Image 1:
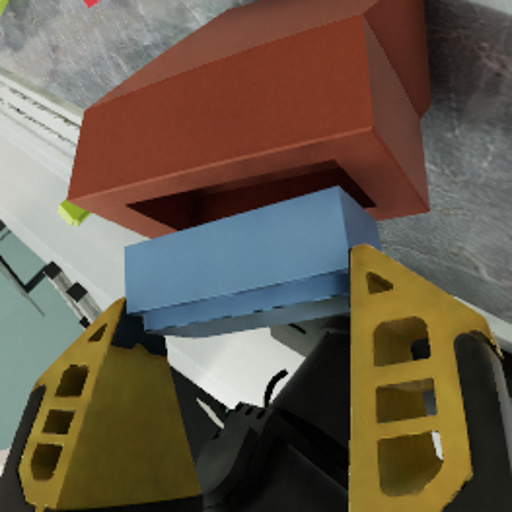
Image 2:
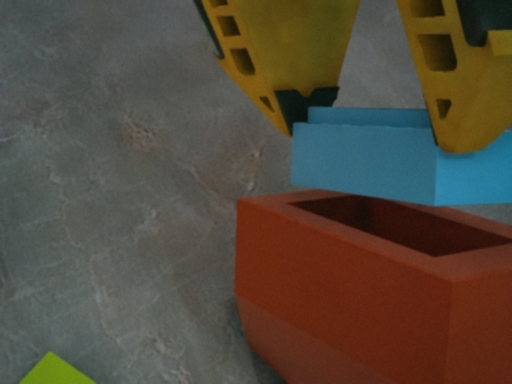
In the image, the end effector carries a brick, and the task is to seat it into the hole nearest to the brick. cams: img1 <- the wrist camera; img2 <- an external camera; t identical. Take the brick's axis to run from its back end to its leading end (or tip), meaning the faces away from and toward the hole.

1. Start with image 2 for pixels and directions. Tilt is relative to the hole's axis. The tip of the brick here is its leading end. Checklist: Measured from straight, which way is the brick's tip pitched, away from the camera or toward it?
The tip is pitched 7.2° toward the camera.
